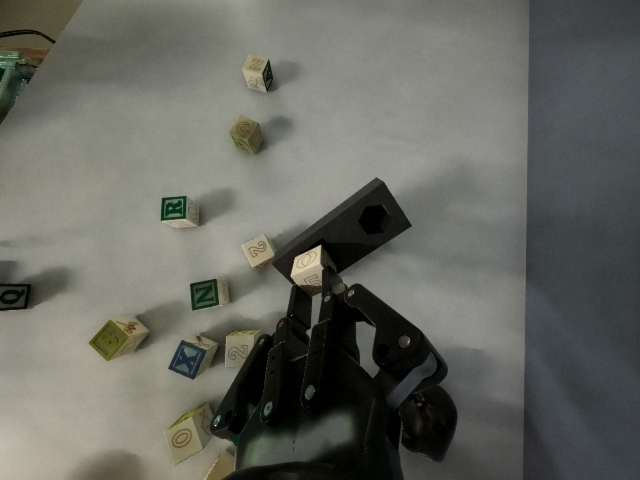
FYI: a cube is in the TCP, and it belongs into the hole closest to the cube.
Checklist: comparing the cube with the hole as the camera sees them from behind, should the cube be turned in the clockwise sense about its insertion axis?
No
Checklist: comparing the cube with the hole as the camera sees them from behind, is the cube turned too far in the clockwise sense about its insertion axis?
Yes
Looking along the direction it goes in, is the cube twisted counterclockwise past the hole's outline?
No.
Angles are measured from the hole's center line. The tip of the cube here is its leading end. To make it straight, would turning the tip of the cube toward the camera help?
No
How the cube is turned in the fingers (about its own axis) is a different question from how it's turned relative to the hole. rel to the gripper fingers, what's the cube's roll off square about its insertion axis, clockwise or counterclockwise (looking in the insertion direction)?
clockwise
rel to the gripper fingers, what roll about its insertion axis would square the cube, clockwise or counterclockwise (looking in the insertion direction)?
counterclockwise
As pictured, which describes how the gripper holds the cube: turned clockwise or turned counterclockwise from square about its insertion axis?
It's held turned clockwise from square.
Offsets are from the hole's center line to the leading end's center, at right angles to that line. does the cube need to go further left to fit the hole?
no
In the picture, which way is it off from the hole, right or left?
left
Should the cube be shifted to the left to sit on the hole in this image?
No
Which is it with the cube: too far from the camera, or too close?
Too far from the camera, 2 mm.
